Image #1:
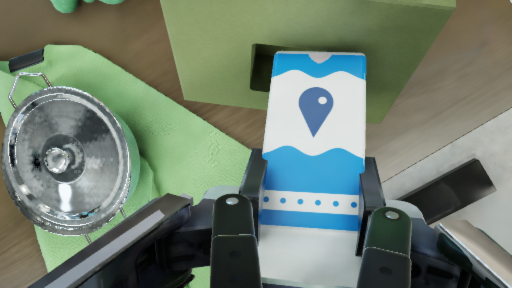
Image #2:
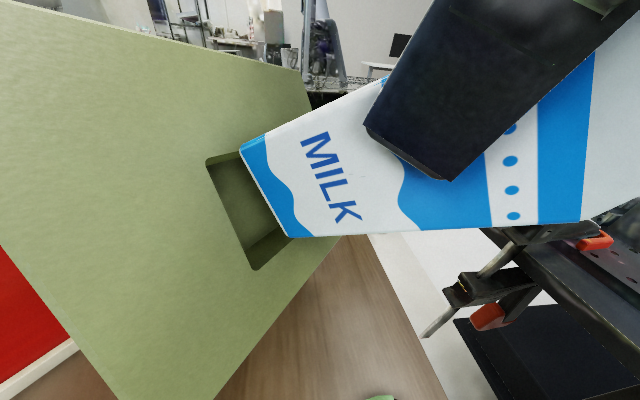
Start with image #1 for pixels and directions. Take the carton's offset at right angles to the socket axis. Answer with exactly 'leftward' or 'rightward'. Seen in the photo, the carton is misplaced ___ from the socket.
rightward

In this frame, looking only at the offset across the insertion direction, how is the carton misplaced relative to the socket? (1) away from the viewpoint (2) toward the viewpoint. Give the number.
2

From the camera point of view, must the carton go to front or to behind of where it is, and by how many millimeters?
To behind, 4 mm

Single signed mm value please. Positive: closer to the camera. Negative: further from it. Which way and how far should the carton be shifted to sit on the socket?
-4

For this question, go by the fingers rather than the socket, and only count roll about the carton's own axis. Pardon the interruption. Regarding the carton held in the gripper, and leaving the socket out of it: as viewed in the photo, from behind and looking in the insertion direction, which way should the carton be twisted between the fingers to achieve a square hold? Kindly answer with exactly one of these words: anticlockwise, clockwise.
clockwise

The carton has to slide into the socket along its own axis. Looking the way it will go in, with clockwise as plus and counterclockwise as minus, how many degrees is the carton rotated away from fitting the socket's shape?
-10°

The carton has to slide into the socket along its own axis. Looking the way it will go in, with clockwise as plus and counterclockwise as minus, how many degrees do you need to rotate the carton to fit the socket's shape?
+10°

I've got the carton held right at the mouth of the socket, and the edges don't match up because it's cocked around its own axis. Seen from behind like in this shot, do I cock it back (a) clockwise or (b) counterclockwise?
a
